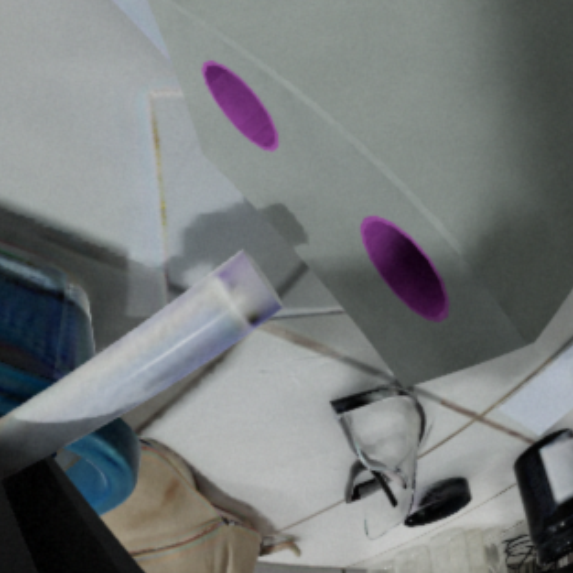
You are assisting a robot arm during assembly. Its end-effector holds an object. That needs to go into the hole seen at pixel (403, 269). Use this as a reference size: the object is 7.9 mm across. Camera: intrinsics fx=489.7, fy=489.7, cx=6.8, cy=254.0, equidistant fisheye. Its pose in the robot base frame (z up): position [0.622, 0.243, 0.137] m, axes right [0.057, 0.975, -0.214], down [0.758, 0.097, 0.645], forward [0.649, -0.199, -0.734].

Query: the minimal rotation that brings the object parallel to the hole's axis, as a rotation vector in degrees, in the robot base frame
[-8, -10, -7]
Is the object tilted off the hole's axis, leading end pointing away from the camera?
no
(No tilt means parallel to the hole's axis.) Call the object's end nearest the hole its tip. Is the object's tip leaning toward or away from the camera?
It's leaning toward the camera.
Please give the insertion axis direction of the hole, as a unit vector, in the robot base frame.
[-0.56, 0.72, -0.41]
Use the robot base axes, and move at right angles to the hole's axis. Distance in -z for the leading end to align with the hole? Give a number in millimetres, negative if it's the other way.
-8.6
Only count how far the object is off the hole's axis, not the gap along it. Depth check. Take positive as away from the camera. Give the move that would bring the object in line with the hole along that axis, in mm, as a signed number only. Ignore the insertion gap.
-3.3
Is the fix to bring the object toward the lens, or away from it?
Toward the lens, 3.3 mm.
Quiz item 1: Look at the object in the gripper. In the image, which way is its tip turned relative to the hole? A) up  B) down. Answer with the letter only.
B
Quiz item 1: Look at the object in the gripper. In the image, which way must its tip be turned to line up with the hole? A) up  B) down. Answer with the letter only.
A
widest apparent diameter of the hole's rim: 116 px
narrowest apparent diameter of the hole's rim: 45 px
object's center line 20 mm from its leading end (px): (125, 375)
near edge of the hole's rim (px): (425, 256)
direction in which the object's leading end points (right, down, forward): [0.66, -0.60, -0.45]
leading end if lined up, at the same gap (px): (322, 346)
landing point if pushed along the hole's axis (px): (340, 209)
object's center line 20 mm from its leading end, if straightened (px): (119, 389)
